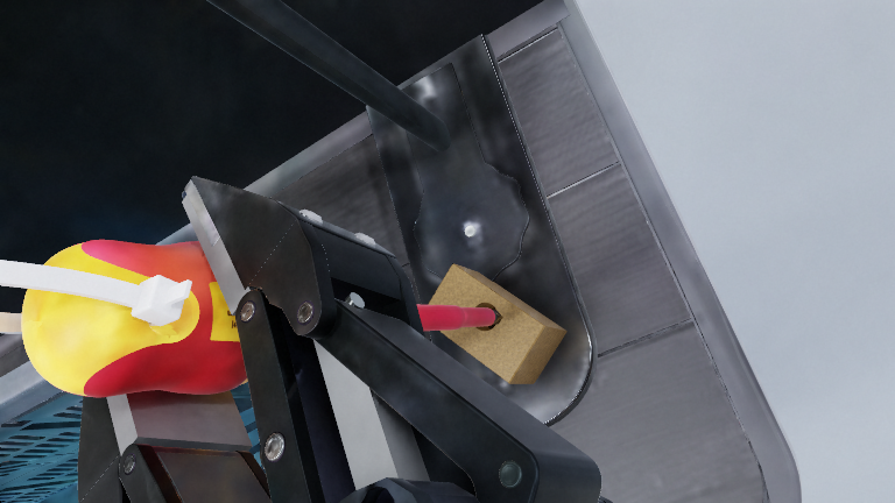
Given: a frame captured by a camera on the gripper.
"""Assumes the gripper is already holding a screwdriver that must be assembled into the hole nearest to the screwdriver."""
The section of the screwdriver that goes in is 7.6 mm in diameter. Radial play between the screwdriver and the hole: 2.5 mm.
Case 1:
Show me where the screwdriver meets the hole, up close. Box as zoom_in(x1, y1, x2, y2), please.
zoom_in(440, 250, 560, 370)
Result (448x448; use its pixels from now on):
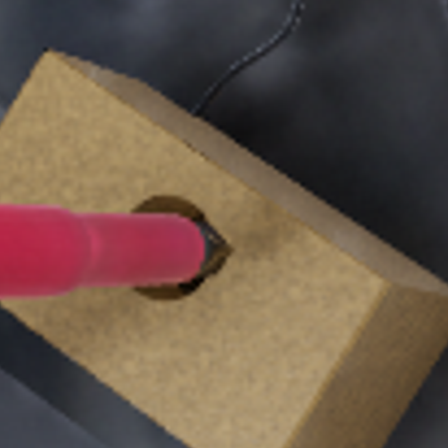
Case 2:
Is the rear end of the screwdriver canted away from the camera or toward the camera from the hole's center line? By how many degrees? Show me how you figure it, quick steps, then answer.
If it were straight, the screwdriver would be seen about 23° from end-on
It's seen about 22° from end-on
Its rear end leans 23 - 22 = 1° toward the camera, so its leading end points away from the camera
Answer: 1 degree toward
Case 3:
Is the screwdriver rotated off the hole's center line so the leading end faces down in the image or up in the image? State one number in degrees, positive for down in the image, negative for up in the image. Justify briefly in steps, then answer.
Leading end at (228, 249)
50 mm back along its center line: (39, 252)
If it were straight, that would be at (39, 205)
The difference has a component of 45.8 px down in the image
At about 10.13 px/mm, that's 45.8 / 10.13 = 4.5 mm
Its rear end leans asin(4.5 / 50) = 5° that way, so its leading end points up in the image
Answer: -5
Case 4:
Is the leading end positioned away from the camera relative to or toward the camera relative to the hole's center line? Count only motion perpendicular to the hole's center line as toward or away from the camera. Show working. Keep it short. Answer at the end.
Leading end at (228, 249), hole at (165, 248)
Gap along the axis ≈ 0.5 mm
Pushed straight in, it lands at (230, 250)
Its miss has a component of 63.9 px toward the camera
Scale that way ≈ 7.88 px/mm
Offset = 63.9 / 7.88 = 8.1 mm
Answer: toward
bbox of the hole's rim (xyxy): [117, 194, 214, 301]
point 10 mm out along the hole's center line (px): (130, 240)
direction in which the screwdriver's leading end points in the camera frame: [0.44, 0.08, 0.89]
